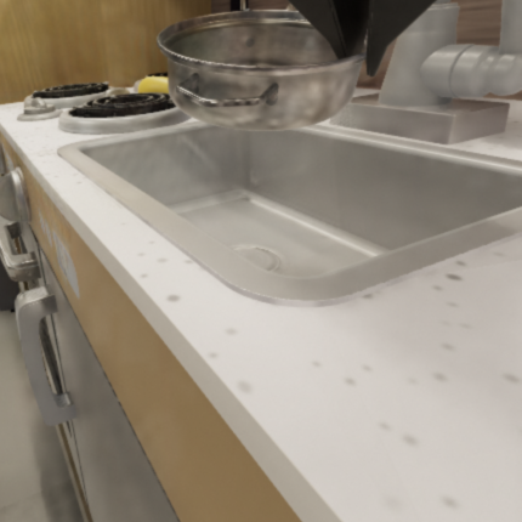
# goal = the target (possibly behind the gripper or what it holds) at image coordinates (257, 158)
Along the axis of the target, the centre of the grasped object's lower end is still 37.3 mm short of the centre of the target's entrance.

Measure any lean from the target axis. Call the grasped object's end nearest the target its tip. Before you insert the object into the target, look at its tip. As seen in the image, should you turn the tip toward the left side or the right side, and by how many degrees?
The right side, 5 degrees

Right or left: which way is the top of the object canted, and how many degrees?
Right, 5 degrees
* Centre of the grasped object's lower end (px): (255,98)

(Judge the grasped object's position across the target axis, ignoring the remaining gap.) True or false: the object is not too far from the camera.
True

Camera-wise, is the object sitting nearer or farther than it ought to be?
nearer

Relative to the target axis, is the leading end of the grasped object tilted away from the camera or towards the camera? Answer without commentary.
Away
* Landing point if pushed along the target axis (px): (252,169)
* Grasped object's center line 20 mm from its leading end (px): (260,57)
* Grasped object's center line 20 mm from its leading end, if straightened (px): (256,56)
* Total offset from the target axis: 23.0 mm
